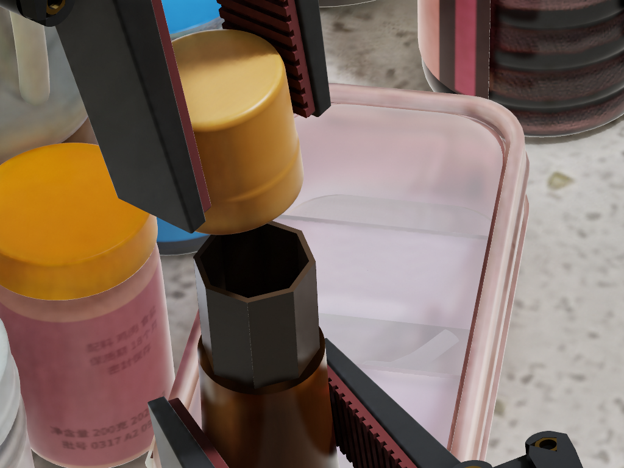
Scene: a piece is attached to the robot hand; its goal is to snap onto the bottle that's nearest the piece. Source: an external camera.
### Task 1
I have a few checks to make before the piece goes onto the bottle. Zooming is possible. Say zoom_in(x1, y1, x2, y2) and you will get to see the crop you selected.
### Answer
zoom_in(80, 10, 420, 350)
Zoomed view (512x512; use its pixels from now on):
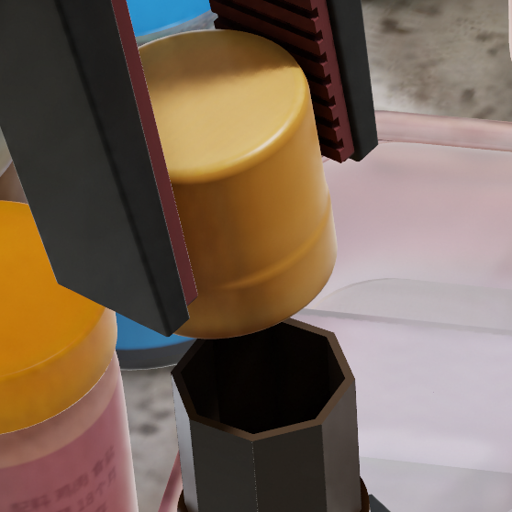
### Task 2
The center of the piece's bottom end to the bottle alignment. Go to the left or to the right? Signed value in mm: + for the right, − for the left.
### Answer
4
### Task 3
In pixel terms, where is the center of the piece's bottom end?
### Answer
(229, 263)
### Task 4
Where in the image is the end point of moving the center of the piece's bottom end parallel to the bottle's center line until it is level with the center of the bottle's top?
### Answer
(238, 361)
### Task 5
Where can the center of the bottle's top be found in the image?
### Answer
(262, 374)
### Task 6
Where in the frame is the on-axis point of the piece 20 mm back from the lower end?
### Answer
(206, 163)
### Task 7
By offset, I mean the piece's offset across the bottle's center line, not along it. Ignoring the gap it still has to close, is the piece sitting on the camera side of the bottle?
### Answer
No
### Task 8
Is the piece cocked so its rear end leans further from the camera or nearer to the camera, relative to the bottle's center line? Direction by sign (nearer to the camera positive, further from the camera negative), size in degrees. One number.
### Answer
0
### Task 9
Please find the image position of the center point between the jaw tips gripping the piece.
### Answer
(216, 198)
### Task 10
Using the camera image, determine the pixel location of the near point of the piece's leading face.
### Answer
(235, 338)
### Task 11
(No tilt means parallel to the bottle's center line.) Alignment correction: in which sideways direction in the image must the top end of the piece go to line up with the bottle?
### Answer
Right
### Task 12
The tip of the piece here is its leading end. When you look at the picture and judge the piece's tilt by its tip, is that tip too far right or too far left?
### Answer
The tip is too far right.
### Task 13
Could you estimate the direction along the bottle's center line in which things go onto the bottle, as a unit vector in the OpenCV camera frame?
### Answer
[0.04, 0.73, 0.68]
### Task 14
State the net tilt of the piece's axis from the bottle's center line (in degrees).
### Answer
6
